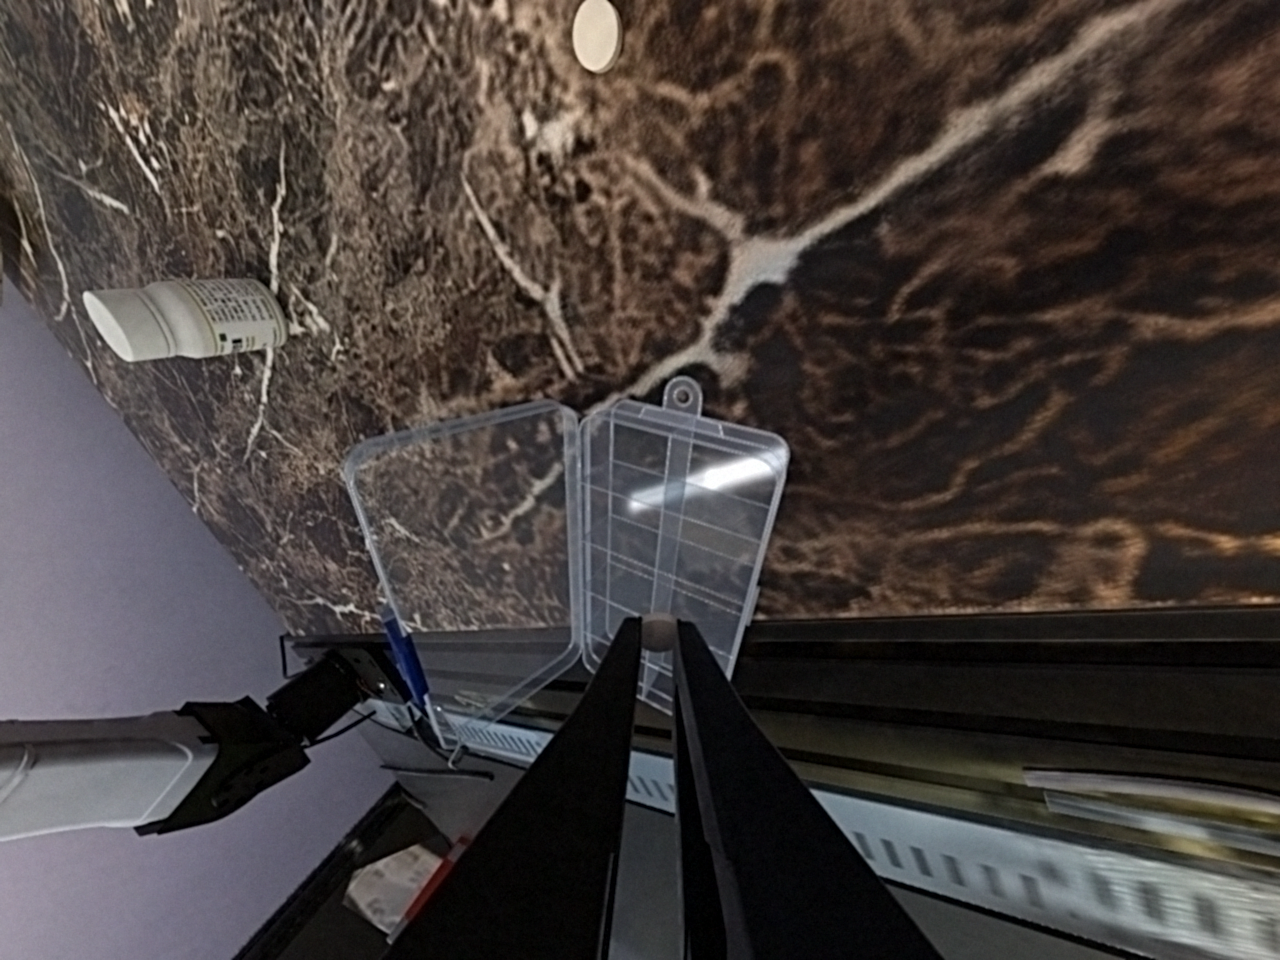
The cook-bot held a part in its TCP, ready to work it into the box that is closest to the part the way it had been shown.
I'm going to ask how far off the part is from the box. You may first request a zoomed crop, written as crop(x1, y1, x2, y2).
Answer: crop(490, 350, 840, 700)
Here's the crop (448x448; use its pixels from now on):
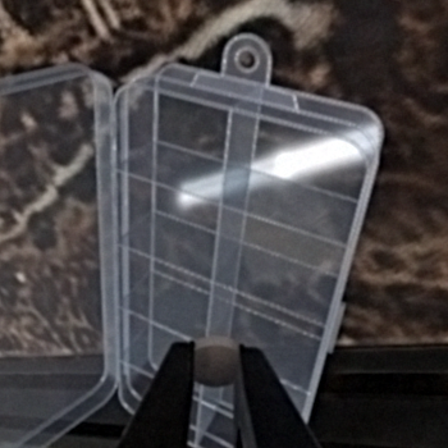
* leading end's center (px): (215, 352)
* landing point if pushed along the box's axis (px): (261, 274)
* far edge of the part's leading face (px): (207, 372)
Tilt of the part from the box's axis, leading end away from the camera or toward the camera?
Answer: away
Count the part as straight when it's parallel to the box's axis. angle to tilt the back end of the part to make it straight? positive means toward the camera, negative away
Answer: -10°
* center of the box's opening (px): (261, 337)
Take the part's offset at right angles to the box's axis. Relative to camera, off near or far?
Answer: Near
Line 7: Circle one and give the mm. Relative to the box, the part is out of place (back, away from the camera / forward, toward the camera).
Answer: Forward, toward the camera, 19.6 mm
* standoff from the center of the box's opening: 27.3 mm
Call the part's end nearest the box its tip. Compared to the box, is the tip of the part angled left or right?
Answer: Left.
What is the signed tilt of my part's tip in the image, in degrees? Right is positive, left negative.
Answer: -24°
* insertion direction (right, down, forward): [0.46, -0.43, 0.78]
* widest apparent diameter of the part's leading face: 58 px
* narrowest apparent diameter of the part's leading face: 42 px
